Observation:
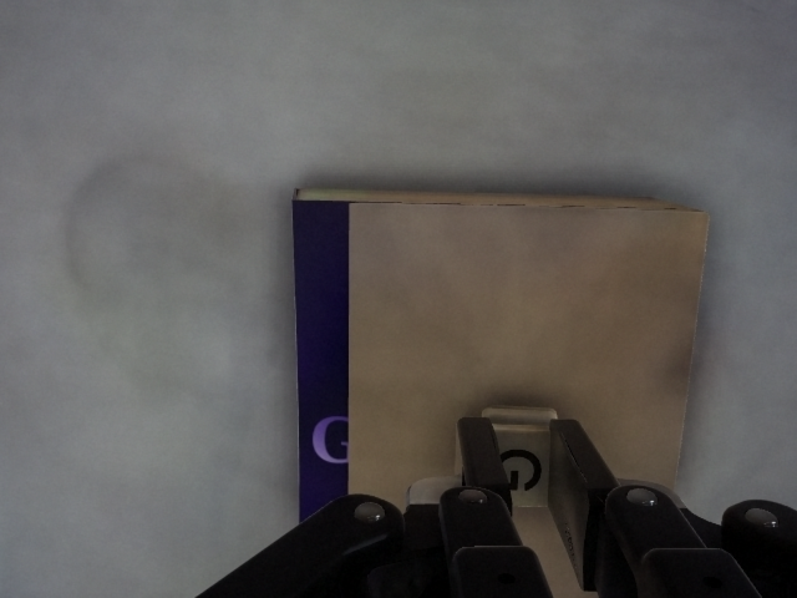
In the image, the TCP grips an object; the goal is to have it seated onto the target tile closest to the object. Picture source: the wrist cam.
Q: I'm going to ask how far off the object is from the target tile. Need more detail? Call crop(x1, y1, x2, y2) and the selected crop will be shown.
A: crop(450, 390, 650, 590)
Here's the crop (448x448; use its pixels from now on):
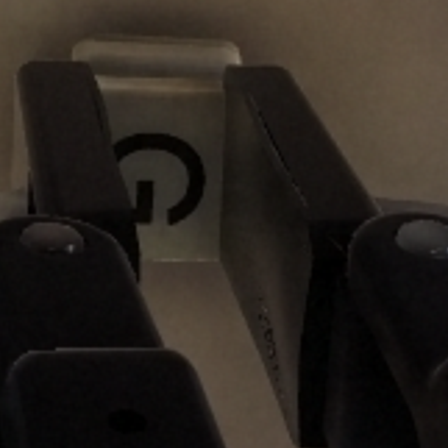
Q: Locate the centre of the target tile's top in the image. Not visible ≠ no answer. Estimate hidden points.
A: (153, 137)
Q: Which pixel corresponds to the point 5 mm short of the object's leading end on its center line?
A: (146, 178)
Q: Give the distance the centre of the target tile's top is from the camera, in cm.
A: 18.8 cm
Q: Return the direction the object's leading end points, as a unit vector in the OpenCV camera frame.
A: [0.00, -0.15, 0.99]
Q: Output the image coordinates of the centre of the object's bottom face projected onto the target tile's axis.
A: (160, 170)
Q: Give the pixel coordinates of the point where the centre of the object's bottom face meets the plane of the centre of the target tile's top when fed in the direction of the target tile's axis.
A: (132, 128)
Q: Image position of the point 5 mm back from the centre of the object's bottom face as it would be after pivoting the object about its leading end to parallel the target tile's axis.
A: (143, 182)
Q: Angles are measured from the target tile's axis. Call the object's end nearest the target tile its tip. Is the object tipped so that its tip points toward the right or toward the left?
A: Its tip points toward the left.
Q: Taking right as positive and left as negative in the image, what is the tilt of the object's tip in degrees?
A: -5°
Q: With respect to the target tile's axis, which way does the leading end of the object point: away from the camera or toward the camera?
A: away
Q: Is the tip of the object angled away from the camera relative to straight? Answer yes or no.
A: yes
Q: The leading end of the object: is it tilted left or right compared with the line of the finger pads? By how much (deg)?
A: 0 degrees
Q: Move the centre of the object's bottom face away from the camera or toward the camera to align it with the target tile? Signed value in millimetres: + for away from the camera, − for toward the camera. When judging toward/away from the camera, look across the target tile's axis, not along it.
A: +1.6
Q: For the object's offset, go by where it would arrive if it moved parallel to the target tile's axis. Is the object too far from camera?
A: No
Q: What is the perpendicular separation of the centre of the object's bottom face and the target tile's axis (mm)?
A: 2.7
